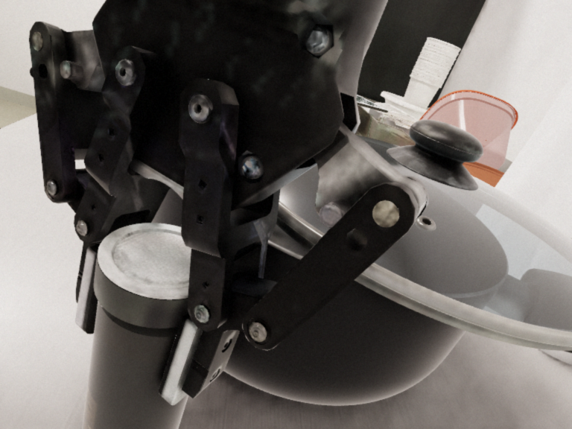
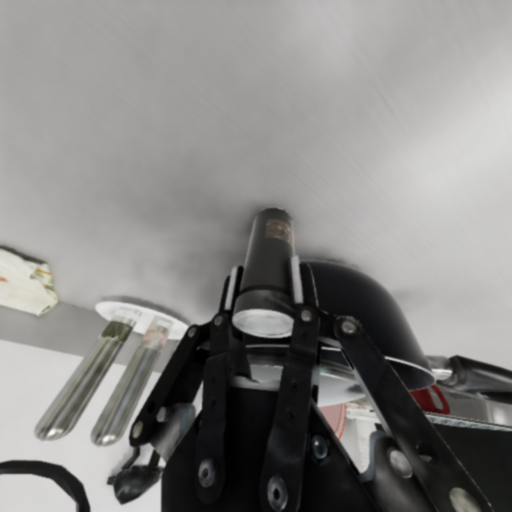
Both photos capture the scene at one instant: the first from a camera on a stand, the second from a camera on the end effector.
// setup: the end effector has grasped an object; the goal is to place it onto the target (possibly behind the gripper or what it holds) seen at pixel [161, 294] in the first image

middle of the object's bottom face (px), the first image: [158, 284]
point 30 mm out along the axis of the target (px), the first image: [176, 225]
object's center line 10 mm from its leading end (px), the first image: [163, 262]
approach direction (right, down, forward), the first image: [-0.32, 0.84, 0.43]
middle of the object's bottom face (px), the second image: [266, 306]
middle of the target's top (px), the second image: [266, 300]
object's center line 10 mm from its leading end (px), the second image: [264, 321]
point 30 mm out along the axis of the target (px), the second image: [262, 348]
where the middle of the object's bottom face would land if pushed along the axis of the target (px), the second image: [266, 299]
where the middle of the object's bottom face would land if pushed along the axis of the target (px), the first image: [156, 295]
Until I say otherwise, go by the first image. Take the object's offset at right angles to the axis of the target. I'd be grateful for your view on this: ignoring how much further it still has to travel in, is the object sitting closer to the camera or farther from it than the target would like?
closer
